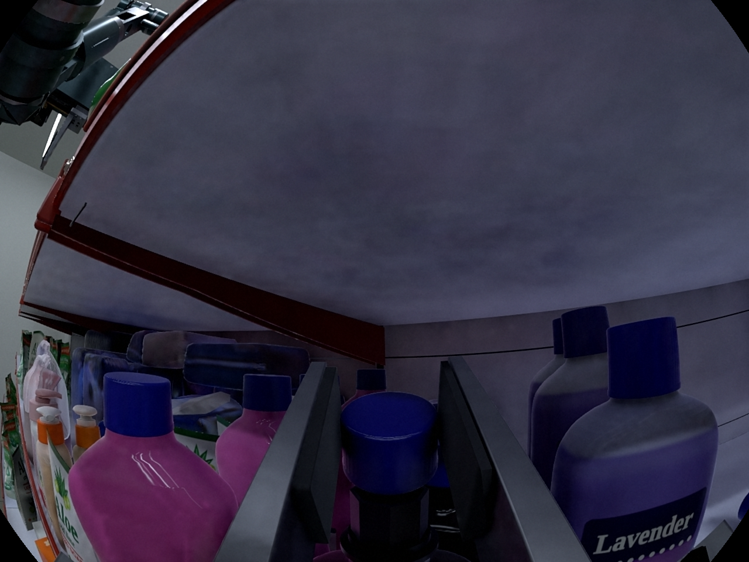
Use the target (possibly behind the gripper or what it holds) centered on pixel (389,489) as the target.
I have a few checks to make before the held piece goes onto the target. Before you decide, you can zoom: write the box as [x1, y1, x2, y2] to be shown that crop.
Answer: [290, 390, 460, 560]
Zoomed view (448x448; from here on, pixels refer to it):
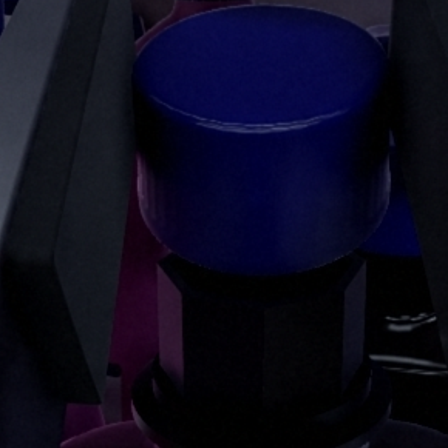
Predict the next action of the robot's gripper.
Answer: Swing the held piece's top 21 degrees away from the camera, pivoting on its bottom. Shift the held piece 4.2 mm toward the camera. Then slide it straight on.
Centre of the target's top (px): (262, 263)
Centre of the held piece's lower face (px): (264, 192)
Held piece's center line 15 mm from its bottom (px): (261, 88)
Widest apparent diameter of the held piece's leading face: 250 px
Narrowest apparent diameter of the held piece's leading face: 152 px
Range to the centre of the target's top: 9.5 cm
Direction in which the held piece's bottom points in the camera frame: [0.04, 0.99, 0.10]
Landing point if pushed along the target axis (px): (264, 249)
